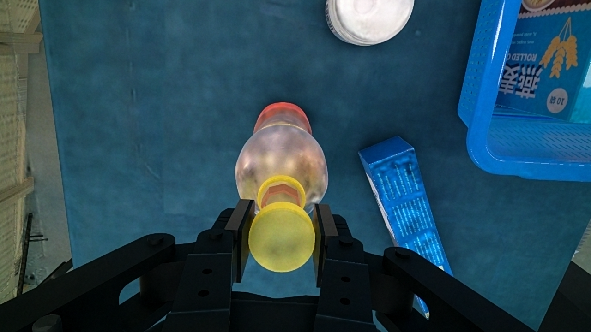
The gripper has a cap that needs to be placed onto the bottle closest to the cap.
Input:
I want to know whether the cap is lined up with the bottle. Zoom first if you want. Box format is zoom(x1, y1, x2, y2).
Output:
zoom(190, 140, 330, 280)
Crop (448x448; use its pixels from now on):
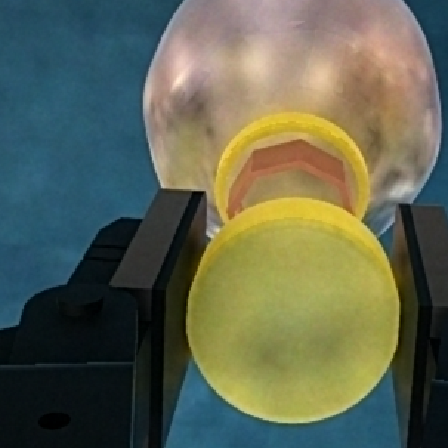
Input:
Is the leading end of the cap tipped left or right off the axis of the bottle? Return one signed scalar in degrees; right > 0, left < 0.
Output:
0
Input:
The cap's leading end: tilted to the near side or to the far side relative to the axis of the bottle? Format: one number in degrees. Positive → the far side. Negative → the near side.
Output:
+13
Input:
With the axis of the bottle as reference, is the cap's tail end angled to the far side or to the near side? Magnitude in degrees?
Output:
13° to the near side
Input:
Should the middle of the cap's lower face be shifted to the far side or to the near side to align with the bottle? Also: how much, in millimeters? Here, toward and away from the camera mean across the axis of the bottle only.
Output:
7.1 mm to the far side
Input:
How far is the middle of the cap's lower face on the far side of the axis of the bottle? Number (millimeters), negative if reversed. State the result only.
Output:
-7.1
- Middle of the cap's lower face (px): (294, 291)
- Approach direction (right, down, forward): [-0.03, -0.34, 0.94]
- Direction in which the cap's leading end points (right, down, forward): [-0.03, -0.11, 0.99]
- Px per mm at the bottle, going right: 5.4
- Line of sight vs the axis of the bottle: 27°
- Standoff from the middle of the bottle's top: 37.2 mm
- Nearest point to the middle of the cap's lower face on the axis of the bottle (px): (289, 333)
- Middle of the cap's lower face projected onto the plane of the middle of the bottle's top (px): (296, 184)
